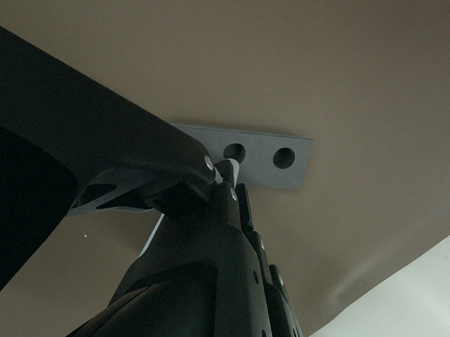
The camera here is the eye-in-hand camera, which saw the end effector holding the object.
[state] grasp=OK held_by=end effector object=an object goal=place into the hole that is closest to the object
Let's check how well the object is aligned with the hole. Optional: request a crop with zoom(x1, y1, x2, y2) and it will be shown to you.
zoom(170, 120, 270, 220)
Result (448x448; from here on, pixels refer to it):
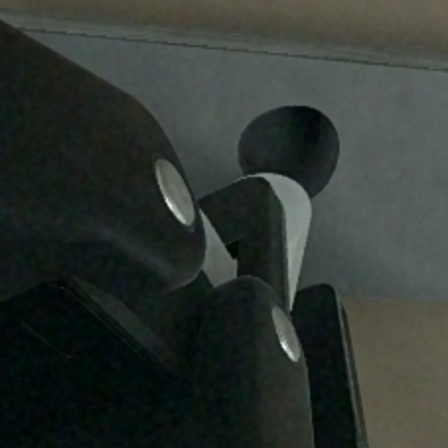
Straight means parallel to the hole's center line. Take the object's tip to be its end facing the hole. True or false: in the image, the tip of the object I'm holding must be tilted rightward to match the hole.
False
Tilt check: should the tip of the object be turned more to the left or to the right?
left
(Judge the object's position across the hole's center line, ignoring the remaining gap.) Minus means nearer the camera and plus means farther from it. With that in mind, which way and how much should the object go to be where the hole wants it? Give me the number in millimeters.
-7.5 mm
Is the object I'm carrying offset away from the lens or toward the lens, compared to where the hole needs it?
It's offset away from the lens.
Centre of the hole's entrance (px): (289,154)
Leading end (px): (266,213)
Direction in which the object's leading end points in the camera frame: [0.16, -0.48, 0.86]
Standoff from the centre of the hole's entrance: 3.4 mm
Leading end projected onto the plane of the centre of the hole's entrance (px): (264,206)
